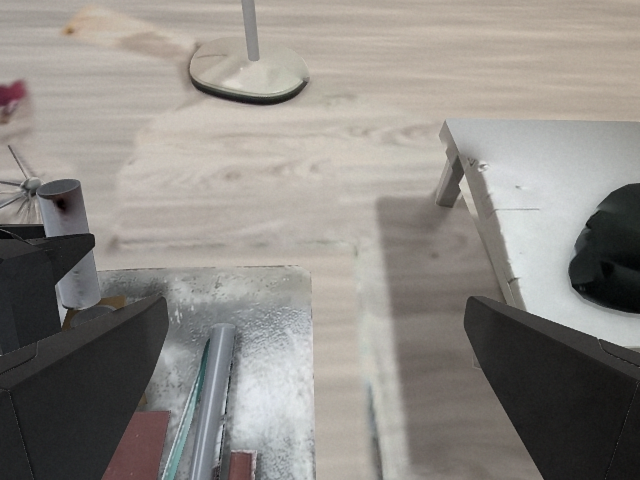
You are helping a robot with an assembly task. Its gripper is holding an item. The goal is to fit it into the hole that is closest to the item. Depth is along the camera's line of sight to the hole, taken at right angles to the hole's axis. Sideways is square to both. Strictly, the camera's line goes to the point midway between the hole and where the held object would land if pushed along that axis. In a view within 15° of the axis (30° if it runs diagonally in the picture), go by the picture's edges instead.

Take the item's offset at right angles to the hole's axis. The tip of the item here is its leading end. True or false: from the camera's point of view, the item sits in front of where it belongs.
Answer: False
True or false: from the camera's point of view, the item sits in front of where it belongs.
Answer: False
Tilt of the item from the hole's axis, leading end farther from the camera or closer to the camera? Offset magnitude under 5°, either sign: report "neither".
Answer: neither
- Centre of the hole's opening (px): (94, 317)
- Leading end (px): (81, 300)
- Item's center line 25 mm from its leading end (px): (76, 275)
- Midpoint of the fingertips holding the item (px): (78, 235)
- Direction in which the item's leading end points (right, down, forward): [-0.07, 0.92, 0.38]
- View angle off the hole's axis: 60°
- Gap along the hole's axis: 10 mm
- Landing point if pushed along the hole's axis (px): (83, 310)
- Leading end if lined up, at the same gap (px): (92, 307)
